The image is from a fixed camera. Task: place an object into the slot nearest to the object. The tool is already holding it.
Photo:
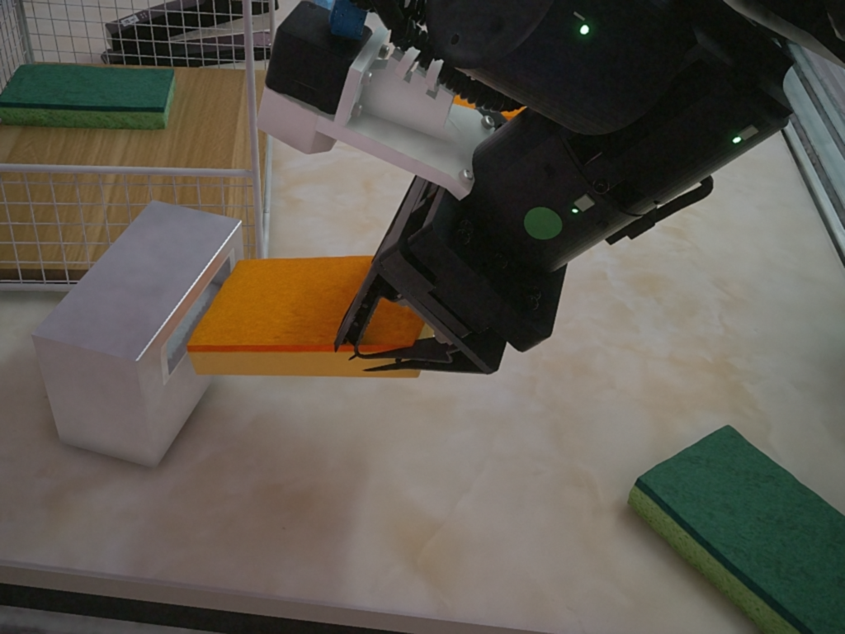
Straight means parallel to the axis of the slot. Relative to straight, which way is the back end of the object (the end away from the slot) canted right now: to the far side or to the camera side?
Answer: Camera side
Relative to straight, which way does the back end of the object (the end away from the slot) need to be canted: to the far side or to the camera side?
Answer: Far side
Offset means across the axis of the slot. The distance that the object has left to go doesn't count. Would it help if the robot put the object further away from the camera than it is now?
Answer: No
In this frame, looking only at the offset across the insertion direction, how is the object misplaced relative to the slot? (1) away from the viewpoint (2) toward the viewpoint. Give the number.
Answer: 1
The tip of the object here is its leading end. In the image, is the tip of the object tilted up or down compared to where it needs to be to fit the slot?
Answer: down
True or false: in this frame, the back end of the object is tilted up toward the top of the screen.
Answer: True
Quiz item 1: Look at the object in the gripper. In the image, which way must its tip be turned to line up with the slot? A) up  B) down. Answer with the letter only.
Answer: A
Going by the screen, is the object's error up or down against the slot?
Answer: The error is up on the screen.
